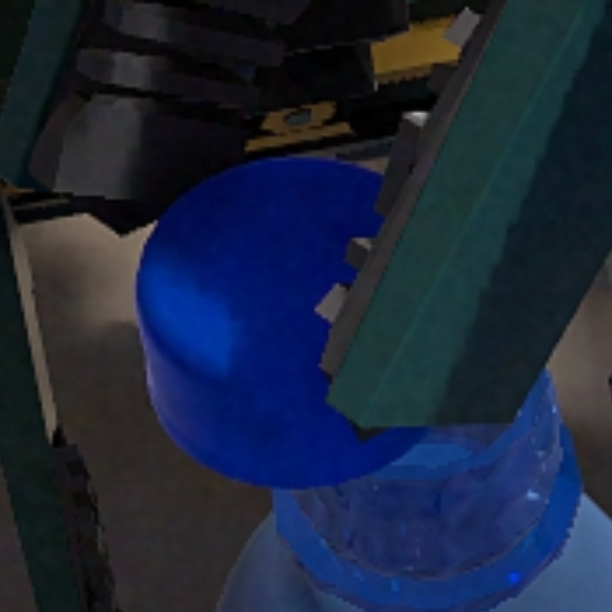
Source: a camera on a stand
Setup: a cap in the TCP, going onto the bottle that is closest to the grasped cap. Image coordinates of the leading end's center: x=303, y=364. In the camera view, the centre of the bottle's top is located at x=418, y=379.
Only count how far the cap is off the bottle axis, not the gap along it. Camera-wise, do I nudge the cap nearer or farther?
nearer

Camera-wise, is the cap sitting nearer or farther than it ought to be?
farther

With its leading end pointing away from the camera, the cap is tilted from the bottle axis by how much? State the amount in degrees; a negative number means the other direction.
0.0

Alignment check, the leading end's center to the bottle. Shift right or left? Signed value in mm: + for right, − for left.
10.6

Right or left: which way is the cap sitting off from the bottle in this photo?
left
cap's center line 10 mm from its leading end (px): x=293, y=291
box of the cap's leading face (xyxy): [149, 251, 456, 487]
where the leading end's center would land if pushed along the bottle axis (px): x=305, y=378
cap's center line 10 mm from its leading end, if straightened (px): x=293, y=291
